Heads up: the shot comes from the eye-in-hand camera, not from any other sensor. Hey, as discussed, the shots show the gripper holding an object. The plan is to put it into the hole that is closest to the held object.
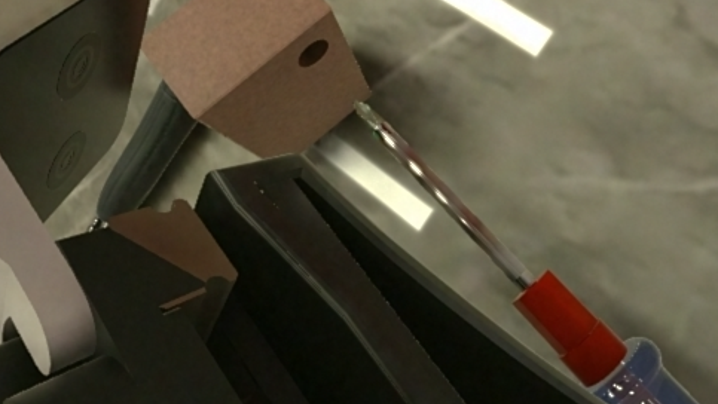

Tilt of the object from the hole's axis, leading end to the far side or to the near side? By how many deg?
Far side, 2.1°
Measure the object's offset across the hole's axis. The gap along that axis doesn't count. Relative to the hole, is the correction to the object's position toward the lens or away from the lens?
Away from the lens
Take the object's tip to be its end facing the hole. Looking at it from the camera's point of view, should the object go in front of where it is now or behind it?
behind
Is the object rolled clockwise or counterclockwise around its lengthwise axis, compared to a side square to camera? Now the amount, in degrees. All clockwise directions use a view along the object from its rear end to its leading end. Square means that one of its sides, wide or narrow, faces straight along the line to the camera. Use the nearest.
Unclear from this view: somewhere between 19.0° clockwise and 21.0° counterclockwise. A closer look or another angle would help.
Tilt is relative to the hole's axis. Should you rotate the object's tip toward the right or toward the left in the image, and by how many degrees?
Toward the right, 2.2°
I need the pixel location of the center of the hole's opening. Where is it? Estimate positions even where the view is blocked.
x=313, y=53
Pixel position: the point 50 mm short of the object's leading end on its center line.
x=496, y=251
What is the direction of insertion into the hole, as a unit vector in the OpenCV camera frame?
[-0.64, -0.73, 0.23]
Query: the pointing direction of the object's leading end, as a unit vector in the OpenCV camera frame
[-0.66, -0.70, 0.27]
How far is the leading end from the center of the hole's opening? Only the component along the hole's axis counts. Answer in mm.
19.0 mm
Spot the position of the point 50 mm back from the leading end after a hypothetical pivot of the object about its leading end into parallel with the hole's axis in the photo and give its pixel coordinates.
x=490, y=257
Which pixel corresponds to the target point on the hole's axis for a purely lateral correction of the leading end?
x=358, y=104
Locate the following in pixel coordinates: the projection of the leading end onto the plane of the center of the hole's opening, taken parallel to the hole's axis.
x=309, y=49
